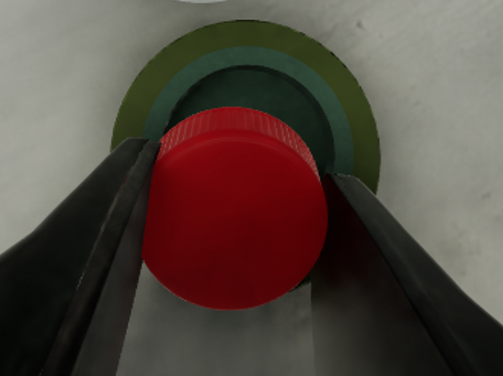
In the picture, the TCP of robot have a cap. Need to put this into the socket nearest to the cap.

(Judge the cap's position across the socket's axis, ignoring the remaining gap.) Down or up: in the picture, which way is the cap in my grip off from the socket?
down
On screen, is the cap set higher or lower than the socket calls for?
lower
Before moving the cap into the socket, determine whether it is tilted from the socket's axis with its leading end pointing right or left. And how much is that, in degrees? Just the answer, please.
3° right
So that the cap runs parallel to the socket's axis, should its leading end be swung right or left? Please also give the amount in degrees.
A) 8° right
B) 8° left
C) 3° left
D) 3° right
C
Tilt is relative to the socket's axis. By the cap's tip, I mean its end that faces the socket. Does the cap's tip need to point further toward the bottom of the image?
Yes
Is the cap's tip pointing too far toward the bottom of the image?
No
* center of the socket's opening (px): (249, 151)
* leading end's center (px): (231, 191)
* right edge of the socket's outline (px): (334, 151)
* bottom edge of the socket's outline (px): (249, 245)
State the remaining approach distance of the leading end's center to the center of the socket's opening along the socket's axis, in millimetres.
Can't tell exactly from nearly end-on: probably 2 to 14 mm. A side view would help.
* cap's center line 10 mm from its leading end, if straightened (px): (235, 195)
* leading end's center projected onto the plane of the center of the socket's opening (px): (227, 189)
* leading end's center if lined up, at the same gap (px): (254, 150)
